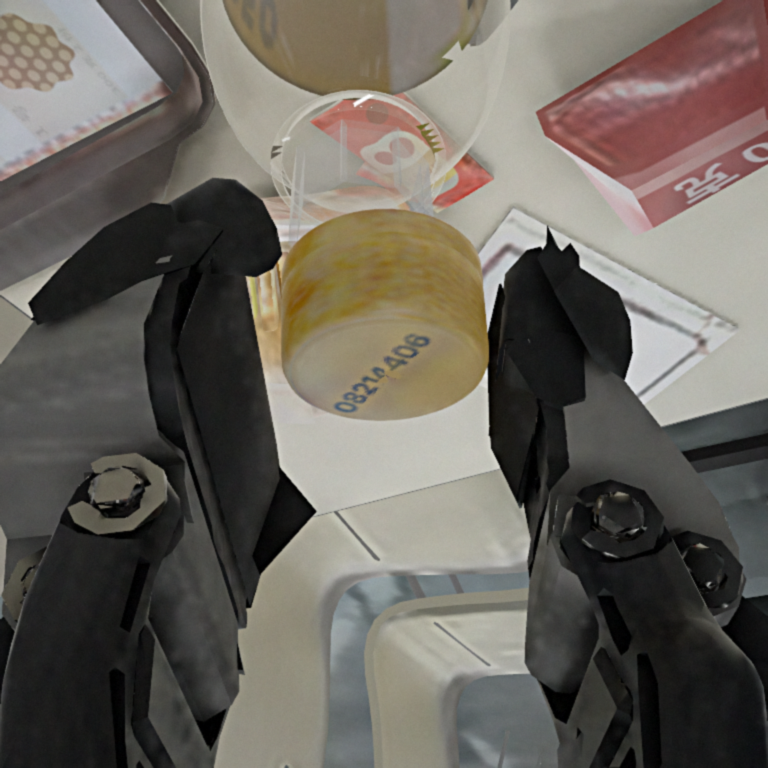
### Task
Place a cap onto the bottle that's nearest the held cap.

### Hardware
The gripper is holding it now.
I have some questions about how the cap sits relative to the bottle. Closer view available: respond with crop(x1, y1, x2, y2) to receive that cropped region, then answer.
crop(180, 100, 530, 450)
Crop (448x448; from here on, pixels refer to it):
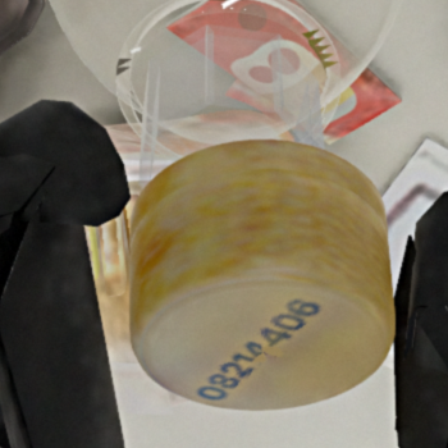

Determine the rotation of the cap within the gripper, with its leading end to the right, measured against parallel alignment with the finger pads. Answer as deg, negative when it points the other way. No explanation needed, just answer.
-1

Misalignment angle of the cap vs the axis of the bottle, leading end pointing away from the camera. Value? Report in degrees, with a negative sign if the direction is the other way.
-5

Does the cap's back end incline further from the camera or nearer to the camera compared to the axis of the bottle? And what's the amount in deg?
5° further

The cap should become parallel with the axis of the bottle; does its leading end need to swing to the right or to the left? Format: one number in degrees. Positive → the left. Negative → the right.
-1

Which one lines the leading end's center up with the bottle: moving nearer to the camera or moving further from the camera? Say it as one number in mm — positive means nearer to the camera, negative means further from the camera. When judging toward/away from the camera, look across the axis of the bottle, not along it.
-4.7

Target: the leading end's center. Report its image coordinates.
[258, 225]

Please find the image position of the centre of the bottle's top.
[230, 168]

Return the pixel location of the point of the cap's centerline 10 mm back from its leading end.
[261, 296]

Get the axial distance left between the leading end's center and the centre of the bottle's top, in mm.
14.4

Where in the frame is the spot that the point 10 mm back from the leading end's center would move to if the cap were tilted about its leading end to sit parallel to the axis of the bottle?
[259, 291]
